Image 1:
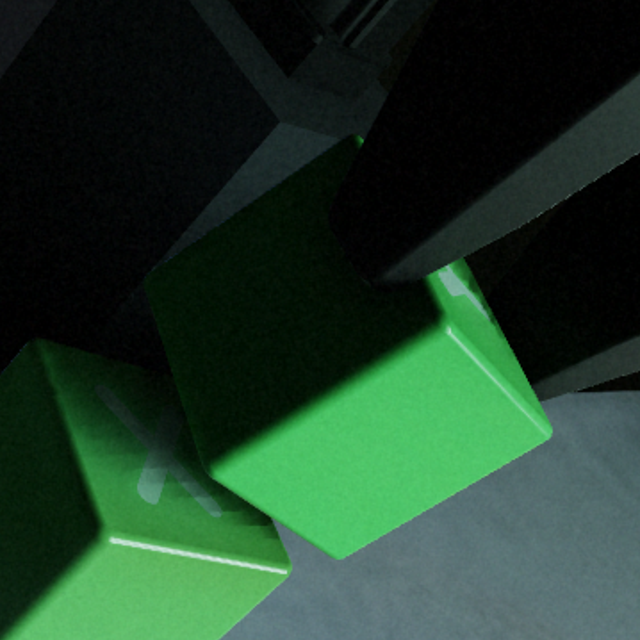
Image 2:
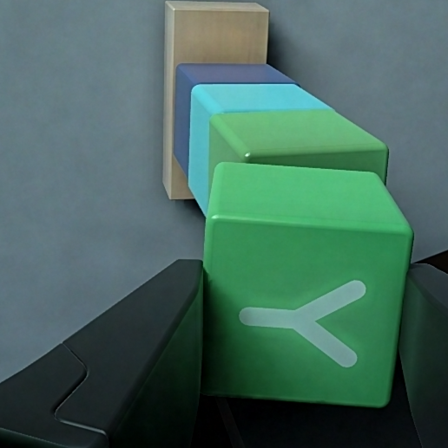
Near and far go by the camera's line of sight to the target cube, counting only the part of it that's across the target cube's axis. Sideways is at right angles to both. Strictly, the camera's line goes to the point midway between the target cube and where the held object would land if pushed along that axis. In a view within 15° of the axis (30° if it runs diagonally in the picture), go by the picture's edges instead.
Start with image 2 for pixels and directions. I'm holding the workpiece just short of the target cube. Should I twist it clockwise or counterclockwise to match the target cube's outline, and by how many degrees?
Counterclockwise, 2.9 degrees.

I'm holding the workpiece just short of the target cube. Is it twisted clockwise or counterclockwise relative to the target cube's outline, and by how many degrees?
Clockwise, 2.9 degrees.

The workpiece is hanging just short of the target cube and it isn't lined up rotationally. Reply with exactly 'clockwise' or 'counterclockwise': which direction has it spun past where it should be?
clockwise

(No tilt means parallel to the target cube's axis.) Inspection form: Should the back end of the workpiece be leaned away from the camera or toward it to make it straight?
The back end should be leaned 12.6° away from the camera.

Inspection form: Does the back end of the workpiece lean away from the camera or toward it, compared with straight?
The back end leans 12.6° toward the camera.

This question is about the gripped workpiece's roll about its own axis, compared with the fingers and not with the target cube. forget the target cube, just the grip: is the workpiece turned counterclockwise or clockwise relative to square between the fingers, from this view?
clockwise

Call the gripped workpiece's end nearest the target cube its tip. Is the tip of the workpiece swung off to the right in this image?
Yes.

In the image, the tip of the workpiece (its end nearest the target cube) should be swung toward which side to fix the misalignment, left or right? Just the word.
left

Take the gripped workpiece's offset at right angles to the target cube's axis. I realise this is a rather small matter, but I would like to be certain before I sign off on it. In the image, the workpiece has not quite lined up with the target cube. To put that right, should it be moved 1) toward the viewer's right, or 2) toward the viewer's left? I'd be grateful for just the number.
1
